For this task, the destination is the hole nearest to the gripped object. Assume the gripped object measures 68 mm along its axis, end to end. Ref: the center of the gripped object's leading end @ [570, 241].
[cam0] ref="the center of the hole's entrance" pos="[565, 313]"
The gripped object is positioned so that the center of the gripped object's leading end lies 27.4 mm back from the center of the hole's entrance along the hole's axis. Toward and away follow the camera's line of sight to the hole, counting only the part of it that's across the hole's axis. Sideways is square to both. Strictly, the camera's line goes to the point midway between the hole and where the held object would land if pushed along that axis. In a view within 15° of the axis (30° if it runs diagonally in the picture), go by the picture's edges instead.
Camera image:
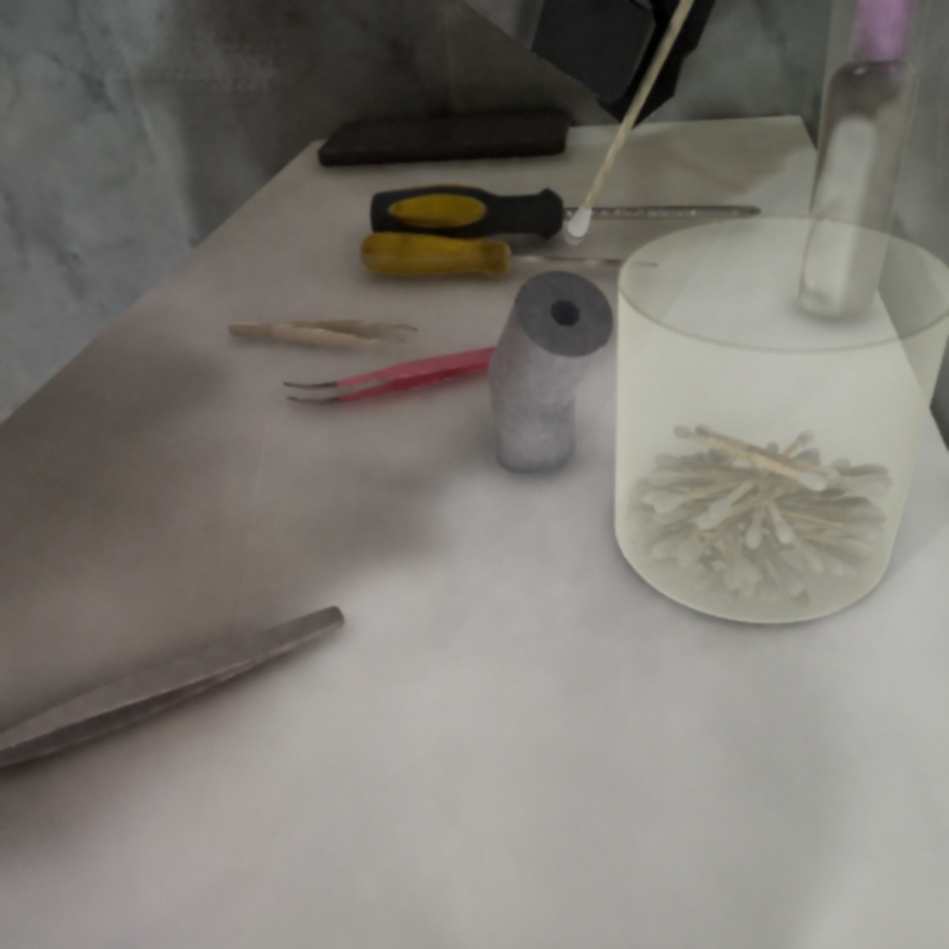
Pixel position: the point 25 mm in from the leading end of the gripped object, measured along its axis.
[604, 171]
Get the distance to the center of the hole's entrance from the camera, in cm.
23.9 cm
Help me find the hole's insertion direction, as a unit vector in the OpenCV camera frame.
[-0.19, 0.37, 0.91]
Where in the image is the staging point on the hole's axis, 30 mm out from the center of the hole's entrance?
[600, 245]
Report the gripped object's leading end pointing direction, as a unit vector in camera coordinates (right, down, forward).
[-0.19, 0.36, 0.91]
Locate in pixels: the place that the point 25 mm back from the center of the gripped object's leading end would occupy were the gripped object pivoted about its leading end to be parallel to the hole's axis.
[603, 169]
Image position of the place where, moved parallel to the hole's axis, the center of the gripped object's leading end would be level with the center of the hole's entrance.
[541, 302]
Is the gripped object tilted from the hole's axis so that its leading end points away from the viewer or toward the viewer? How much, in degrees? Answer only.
Away, 1°
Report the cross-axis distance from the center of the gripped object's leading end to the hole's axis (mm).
7 mm
